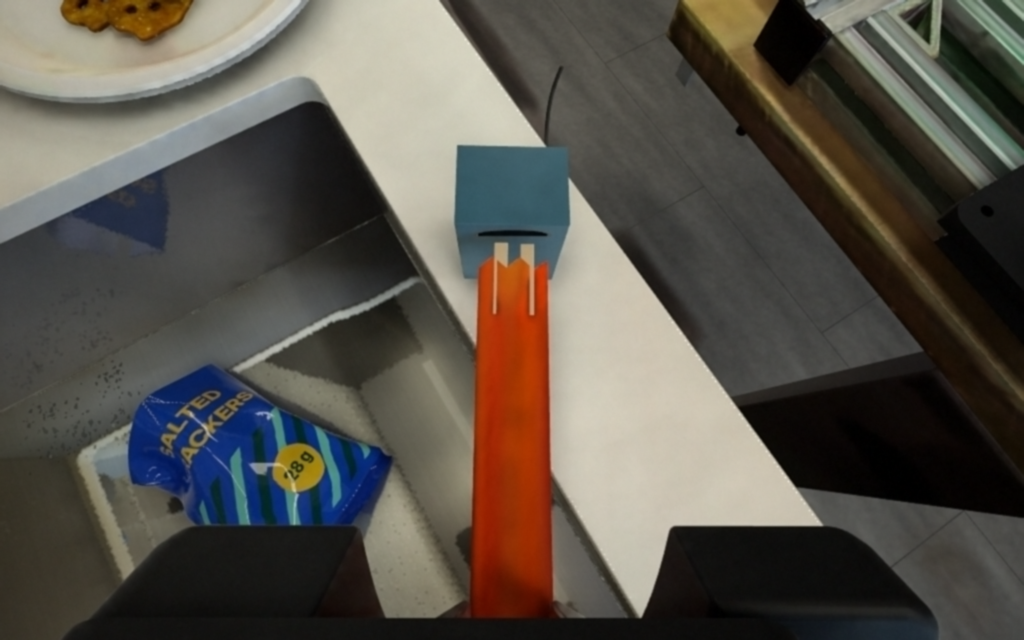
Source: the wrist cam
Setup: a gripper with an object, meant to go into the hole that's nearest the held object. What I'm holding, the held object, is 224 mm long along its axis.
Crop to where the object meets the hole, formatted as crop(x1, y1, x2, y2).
crop(320, 190, 640, 510)
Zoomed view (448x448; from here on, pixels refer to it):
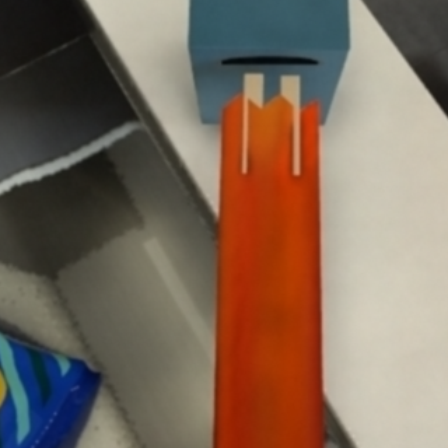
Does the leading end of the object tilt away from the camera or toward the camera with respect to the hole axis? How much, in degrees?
0.2 deg toward
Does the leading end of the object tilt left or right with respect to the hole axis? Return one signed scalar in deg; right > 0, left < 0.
0.5
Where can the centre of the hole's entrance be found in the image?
(269, 60)
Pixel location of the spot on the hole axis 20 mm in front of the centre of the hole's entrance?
(269, 129)
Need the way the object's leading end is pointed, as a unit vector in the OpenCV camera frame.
[0.01, -0.96, 0.27]
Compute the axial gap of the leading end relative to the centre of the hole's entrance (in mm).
5.5
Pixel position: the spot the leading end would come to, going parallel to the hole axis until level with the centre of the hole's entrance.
(271, 58)
